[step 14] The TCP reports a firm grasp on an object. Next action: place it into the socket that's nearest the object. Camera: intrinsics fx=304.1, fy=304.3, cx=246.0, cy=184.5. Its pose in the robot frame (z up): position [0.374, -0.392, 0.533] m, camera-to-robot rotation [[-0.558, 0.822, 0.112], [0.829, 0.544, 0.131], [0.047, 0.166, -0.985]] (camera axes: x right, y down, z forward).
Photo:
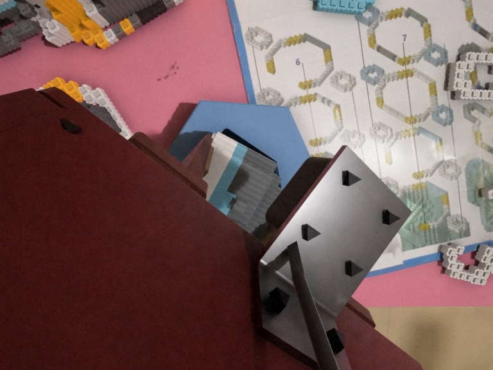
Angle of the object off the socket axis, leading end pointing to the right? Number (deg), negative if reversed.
-1

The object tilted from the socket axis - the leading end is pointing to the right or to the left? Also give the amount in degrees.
1° left

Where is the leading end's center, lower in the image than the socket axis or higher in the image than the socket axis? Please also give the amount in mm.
0.5 mm lower

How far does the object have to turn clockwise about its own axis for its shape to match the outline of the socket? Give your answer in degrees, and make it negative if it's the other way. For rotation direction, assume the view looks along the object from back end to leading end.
6

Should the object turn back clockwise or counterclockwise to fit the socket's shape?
clockwise

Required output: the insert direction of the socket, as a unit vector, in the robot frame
[0.00, 0.00, -1.00]

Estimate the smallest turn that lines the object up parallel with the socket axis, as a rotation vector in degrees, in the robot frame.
[1, -1, 0]

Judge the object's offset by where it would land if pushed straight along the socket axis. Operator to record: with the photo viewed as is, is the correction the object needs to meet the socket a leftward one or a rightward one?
Rightward

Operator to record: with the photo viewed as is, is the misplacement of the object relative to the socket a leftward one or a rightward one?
Leftward

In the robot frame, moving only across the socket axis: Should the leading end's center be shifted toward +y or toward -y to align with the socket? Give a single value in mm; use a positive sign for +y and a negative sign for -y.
1.2

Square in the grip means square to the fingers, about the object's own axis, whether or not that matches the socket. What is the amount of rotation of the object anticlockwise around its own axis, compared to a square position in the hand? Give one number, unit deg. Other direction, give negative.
13
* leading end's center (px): (236, 182)
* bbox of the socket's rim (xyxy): [193, 128, 280, 228]
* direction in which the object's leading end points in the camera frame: [-0.06, -0.19, 0.98]

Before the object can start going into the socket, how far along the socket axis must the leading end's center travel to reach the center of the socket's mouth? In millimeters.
Unclear from nearly end-on: about 5 to 24 mm. A side view would help.
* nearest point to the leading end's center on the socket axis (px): (240, 181)
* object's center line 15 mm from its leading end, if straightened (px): (237, 186)
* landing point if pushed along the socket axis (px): (236, 179)
